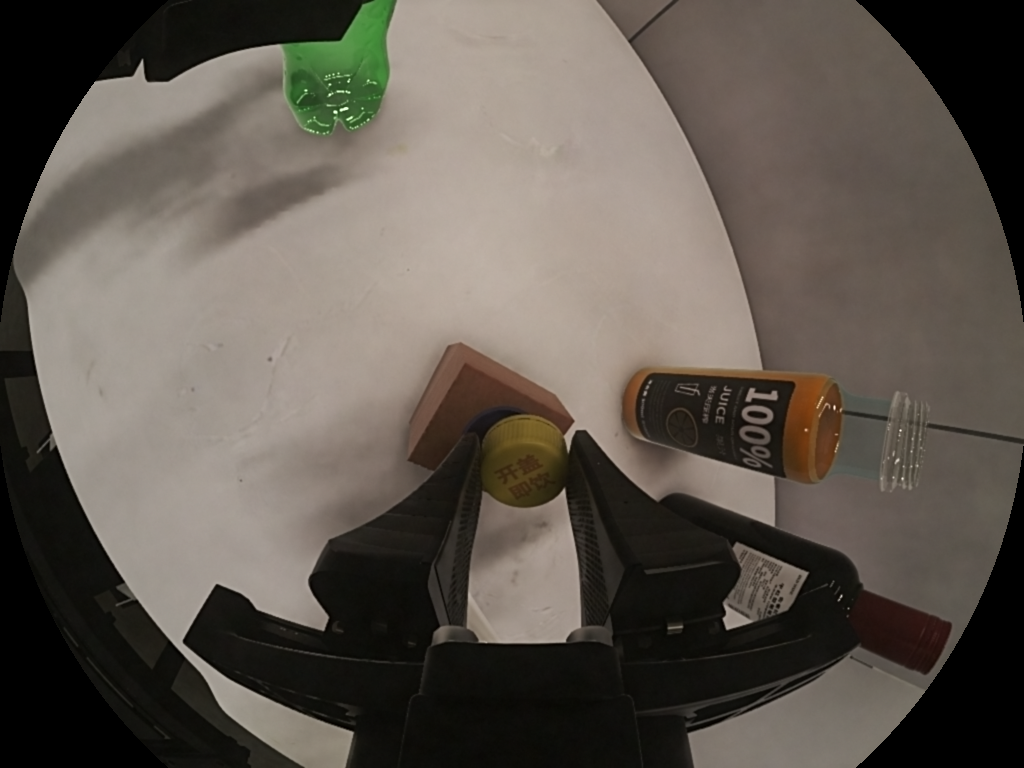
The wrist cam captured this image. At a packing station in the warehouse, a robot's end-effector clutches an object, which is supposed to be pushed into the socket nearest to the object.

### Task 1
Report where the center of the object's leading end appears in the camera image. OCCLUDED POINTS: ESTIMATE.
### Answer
[524, 450]
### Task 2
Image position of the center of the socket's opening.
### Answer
[501, 442]
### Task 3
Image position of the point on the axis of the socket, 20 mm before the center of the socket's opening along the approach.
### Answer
[510, 470]
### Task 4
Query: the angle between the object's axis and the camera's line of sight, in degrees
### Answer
35°
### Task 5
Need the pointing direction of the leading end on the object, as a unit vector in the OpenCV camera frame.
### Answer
[0.02, -0.41, 0.91]
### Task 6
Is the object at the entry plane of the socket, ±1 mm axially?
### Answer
no
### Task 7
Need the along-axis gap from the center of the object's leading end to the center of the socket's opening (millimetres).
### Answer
22 mm
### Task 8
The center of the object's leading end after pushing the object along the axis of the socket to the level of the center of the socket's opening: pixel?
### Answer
[512, 422]
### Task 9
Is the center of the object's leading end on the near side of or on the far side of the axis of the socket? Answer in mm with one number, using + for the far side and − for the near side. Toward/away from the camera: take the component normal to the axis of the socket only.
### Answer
-8
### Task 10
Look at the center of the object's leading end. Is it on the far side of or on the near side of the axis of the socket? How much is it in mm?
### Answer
near side, 8 mm
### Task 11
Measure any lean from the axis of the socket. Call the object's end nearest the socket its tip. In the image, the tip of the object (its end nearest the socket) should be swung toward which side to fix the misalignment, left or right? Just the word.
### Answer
left
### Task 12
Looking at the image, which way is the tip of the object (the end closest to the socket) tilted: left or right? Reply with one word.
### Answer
right
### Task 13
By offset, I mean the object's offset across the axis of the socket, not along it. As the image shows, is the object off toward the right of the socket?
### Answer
Yes
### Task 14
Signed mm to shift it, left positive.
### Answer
7 mm
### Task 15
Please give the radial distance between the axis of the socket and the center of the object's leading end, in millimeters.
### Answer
11 mm
